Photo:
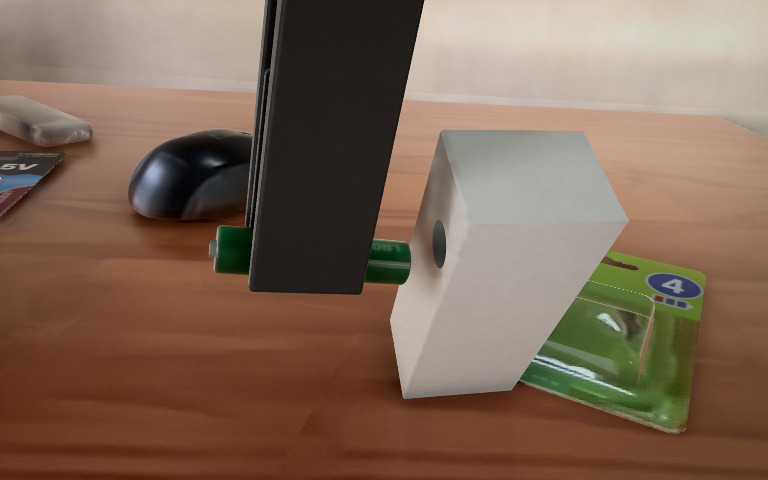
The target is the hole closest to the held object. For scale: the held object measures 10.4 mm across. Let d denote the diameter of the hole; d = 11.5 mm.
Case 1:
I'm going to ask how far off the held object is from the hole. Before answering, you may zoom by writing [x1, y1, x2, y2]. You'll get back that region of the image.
[320, 200, 470, 350]
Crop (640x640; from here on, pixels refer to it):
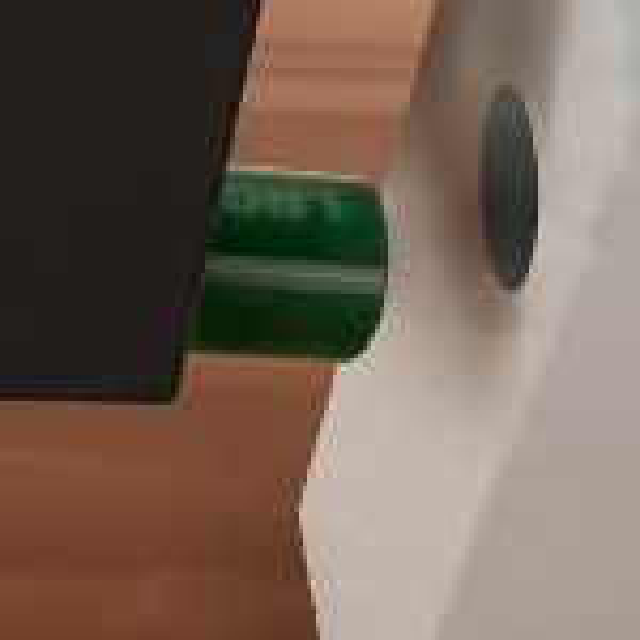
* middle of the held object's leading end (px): [359, 270]
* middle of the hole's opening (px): [507, 188]
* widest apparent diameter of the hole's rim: 209 px
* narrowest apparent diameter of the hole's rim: 59 px
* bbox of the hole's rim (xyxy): [479, 84, 538, 292]
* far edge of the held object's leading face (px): [326, 268]
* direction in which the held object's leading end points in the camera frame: [0.94, 0.08, 0.32]
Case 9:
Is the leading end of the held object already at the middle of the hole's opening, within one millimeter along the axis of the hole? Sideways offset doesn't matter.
no
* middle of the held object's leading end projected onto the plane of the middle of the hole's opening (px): [497, 265]
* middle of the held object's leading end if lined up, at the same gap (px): [367, 192]
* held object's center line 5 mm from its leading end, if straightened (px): [271, 273]
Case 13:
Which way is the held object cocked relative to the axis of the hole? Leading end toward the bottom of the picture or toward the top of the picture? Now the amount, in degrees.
down, 6 degrees
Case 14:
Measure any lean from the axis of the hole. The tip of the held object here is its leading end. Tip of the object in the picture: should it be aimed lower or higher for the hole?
higher
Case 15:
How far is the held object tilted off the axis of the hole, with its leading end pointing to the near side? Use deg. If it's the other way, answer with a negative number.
-8
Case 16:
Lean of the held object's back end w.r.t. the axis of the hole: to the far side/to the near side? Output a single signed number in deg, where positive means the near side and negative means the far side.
8
